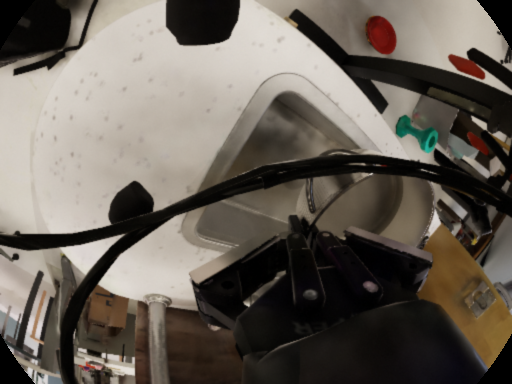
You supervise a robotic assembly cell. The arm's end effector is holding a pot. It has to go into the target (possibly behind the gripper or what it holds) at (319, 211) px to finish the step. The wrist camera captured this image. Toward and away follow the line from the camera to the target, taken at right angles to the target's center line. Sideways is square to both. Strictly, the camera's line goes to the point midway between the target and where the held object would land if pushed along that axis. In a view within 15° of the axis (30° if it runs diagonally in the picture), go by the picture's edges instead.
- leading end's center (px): (349,200)
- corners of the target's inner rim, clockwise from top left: (283,84), (399,191), (329,265), (190,236)
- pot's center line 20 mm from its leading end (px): (357,211)
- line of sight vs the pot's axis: 41.8 deg
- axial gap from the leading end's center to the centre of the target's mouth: 15.1 mm
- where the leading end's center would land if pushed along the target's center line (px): (342,192)
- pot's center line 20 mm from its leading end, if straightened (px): (360,212)

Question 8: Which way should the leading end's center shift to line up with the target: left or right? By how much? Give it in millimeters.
left, 32.5 mm

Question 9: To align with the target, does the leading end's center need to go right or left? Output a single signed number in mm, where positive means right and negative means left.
-32.5

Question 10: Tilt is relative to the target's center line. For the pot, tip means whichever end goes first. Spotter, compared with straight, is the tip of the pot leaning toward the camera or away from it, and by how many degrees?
Away from the camera, 12.4°

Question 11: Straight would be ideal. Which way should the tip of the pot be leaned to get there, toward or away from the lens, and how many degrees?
Toward the lens, 12.4°

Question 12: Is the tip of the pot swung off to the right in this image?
Yes.

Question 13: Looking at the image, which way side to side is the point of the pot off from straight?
Right
